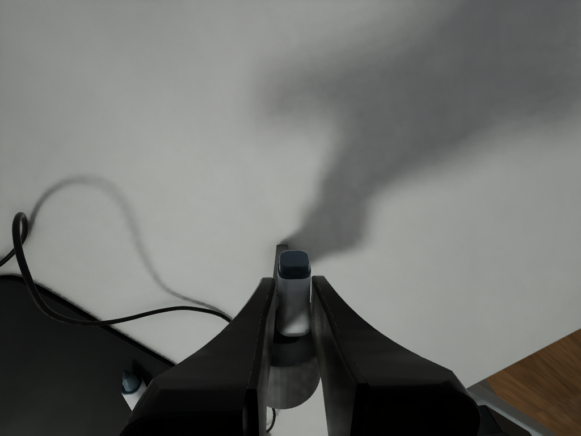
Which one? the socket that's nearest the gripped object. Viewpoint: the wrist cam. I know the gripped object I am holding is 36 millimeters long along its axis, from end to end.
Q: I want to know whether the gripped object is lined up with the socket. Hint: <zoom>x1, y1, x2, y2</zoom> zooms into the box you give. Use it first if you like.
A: <zoom>210, 220, 370, 380</zoom>
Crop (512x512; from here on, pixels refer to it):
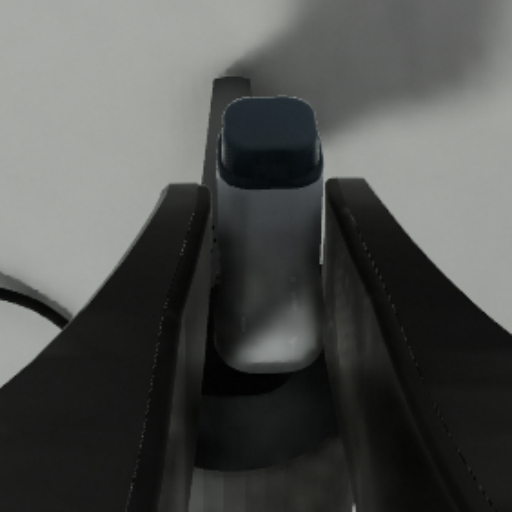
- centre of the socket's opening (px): (233, 337)
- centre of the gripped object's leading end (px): (268, 327)
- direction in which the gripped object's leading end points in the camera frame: [0.00, 0.89, 0.45]
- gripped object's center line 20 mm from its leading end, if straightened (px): (272, 223)
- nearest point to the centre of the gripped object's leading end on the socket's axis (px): (233, 326)
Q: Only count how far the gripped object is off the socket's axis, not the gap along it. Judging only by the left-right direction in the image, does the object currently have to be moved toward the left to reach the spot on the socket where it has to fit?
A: Yes
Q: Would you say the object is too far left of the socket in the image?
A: No
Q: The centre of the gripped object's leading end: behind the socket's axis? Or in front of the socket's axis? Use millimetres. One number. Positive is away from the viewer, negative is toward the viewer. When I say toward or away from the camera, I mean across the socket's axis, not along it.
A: 0.1
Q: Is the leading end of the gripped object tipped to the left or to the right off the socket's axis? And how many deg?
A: 1.1° right
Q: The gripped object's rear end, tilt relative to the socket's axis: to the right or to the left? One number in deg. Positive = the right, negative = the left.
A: -1.1
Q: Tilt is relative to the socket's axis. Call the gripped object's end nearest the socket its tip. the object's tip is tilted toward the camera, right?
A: yes
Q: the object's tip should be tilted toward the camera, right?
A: no
